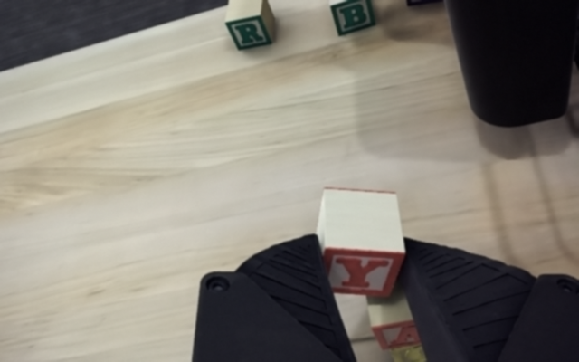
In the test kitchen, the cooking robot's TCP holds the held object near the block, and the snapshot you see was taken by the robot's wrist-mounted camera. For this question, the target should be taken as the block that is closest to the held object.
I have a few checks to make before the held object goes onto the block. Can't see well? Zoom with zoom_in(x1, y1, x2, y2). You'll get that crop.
zoom_in(200, 72, 490, 362)
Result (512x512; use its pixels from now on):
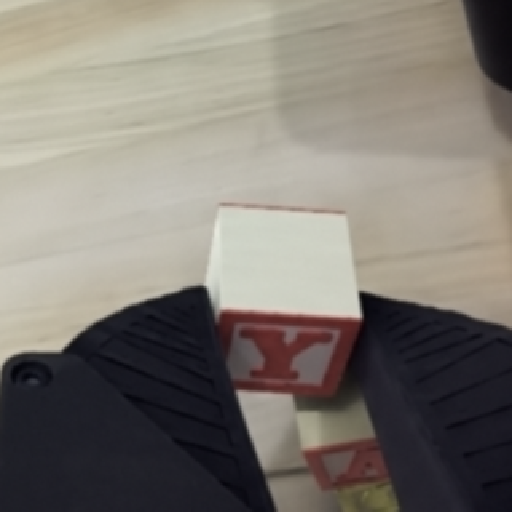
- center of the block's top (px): x=353, y=381

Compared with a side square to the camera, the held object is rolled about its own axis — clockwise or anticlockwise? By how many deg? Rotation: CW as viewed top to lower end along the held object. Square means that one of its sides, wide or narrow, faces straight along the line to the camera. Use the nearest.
15° anticlockwise

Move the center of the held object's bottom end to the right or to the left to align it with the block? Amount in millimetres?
15 mm right

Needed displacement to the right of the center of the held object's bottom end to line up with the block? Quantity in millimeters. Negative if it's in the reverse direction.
15

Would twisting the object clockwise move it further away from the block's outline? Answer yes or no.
Yes

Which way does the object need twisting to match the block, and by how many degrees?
Counterclockwise, 4°
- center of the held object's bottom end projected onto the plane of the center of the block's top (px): x=276, y=360
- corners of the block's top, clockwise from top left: x=283, y=335, x=402, y=313, x=430, y=432, x=301, y=453

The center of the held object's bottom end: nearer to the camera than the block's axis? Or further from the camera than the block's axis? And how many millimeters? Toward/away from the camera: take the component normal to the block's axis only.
12 mm further
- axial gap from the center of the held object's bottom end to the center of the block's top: 13 mm
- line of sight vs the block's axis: 24°
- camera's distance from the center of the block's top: 23.5 cm

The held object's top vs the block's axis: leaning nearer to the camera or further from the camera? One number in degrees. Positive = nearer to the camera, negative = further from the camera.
-3

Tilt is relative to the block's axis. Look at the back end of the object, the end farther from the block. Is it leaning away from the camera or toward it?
Away
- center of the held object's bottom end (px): x=266, y=337

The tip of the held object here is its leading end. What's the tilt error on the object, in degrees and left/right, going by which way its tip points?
22° left

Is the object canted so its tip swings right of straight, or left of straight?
Left
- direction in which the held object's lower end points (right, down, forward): [-0.07, 0.69, 0.72]

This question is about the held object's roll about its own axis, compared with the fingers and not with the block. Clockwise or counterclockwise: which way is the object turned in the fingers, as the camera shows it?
clockwise

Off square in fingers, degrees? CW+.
+4°
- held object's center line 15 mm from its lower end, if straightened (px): x=252, y=308
